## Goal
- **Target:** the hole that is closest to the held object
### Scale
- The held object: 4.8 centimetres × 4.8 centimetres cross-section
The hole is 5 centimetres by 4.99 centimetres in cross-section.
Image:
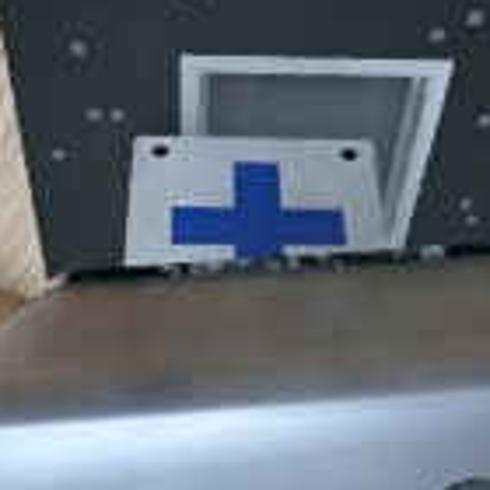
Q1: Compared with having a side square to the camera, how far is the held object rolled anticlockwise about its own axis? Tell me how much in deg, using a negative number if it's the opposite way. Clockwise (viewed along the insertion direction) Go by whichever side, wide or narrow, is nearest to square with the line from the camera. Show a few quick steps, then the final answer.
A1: Across its leading end, its midline runs from (141, 209) to (355, 212)
Square to the camera, that would run from (142, 214) to (355, 207)
So it's rolled about 4° clockwise
Answer: -4

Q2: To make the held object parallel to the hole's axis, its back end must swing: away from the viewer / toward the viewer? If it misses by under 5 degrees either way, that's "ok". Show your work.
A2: If it were straight, the held object would be seen about 42° from end-on
It's seen about 50° from end-on
Its back end leans 50 - 42 = 8° away from the viewer, so its leading end points toward the viewer
Answer: Toward

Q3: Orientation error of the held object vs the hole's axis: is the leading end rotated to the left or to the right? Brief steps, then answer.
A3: Leading end at (248, 211)
10 mm back along its center line: (250, 246)
If it were straight, that would be at (251, 241)
The difference has a component of 2.2 px to the left
At about 4.61 px/mm, that's 2.2 / 4.61 = 0.5 mm
Its back end leans asin(0.5 / 10) = 3° that way, so its leading end points to the right
Answer: Right

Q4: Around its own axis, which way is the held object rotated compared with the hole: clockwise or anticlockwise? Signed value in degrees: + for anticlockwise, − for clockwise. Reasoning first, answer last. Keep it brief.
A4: Across its leading end, its midline runs from (141, 209) to (355, 212)
Matched to the hole, that would run from (141, 208) to (354, 213)
So it's rolled about 1° anticlockwise
Answer: +1

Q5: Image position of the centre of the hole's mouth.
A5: (304, 167)

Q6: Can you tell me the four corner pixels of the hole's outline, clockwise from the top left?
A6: (199, 72), (431, 77), (388, 244), (197, 244)

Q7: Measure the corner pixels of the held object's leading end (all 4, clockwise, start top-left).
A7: (133, 130), (373, 135), (340, 274), (147, 273)

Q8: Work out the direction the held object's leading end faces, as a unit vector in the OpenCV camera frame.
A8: [-0.02, -0.83, 0.56]

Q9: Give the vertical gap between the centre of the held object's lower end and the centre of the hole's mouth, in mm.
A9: 14.5 mm

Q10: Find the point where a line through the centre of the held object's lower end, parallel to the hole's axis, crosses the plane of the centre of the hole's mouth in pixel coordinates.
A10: (245, 170)
